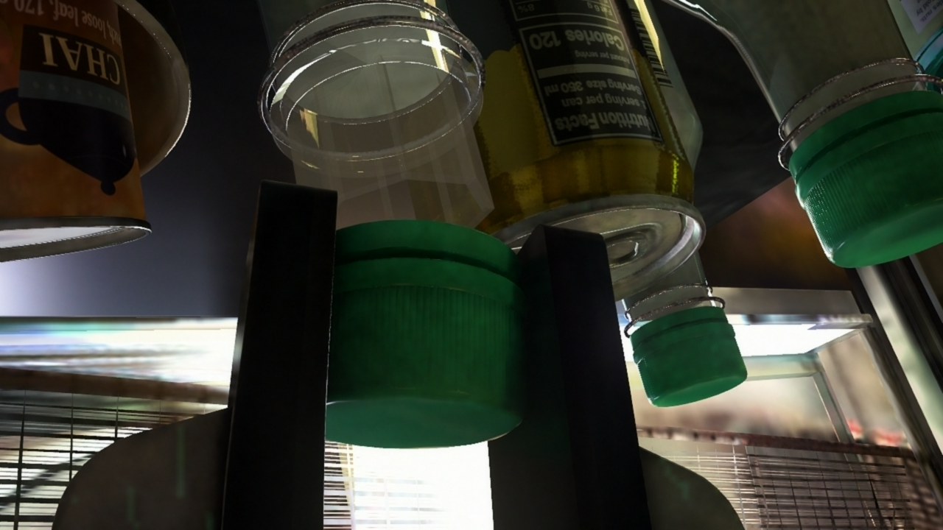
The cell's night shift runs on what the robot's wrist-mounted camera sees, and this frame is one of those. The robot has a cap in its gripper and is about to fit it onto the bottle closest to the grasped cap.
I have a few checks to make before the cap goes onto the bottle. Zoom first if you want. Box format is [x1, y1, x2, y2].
[220, 140, 590, 510]
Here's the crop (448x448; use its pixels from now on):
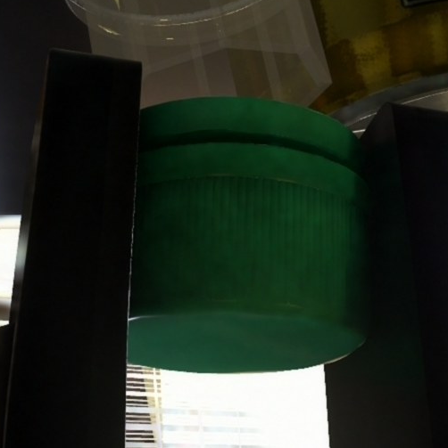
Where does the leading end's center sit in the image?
(231, 156)
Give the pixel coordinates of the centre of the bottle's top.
(220, 99)
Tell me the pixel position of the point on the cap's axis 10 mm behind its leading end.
(229, 257)
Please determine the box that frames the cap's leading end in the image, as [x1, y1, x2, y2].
[97, 94, 364, 204]
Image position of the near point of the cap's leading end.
(219, 94)
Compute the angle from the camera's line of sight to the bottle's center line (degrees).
63.3
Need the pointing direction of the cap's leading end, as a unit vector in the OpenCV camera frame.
[-0.01, -0.91, 0.42]
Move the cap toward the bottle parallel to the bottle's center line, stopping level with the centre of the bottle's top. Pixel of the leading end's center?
(224, 124)
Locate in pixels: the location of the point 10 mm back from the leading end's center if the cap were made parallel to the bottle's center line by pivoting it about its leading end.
(253, 255)
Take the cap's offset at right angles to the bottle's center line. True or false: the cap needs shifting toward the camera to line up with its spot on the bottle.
True
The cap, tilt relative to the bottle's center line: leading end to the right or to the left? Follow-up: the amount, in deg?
12.4 degrees right
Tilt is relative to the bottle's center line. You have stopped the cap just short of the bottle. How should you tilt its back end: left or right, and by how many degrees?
Right, 12.4°
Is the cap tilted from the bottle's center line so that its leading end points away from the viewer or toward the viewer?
away
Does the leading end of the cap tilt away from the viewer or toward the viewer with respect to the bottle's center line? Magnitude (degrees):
1.6 degrees away
